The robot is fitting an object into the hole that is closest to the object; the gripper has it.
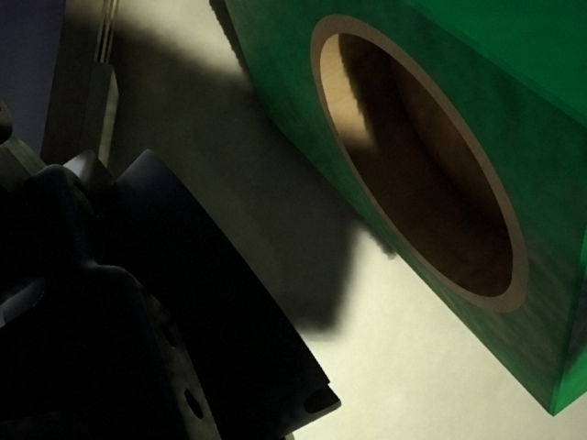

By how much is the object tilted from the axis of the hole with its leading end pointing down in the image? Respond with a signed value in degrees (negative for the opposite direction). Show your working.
Leading end at (241, 278)
10 mm back along its center line: (201, 309)
If it were straight, that would be at (199, 306)
The difference has a component of 3.5 px down in the image
At about 5.1 px/mm, that's 3.5 / 5.1 = 0.7 mm
Its back end leans asin(0.7 / 10) = 4° that way, so its leading end points up in the image
Final answer: -4
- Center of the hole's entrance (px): (406, 170)
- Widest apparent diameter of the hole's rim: 308 px
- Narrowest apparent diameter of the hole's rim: 107 px
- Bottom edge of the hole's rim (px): (490, 297)
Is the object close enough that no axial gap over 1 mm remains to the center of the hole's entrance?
No
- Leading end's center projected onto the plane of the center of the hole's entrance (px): (407, 169)
